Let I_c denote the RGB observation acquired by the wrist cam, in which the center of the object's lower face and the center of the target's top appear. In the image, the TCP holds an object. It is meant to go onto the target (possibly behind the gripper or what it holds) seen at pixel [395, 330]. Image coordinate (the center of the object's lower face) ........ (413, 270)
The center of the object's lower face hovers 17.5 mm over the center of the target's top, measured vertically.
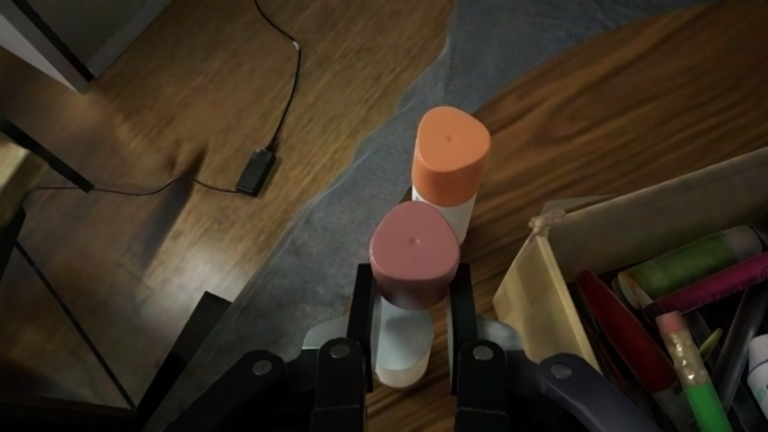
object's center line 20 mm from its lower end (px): (414, 247)
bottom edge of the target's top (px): (396, 370)
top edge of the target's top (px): (395, 293)
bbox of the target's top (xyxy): [357, 293, 433, 370]
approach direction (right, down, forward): [0.04, 0.37, 0.93]
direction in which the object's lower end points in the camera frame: [0.04, 0.44, 0.90]
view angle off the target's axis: 10 degrees
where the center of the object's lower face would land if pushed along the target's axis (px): (413, 284)

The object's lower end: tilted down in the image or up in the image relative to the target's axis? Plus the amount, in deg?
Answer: down, 5 degrees

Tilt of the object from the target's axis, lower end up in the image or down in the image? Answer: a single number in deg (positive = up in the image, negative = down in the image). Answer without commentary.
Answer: -5

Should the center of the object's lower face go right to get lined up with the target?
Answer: no

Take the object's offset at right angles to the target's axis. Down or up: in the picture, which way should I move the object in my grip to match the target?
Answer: down
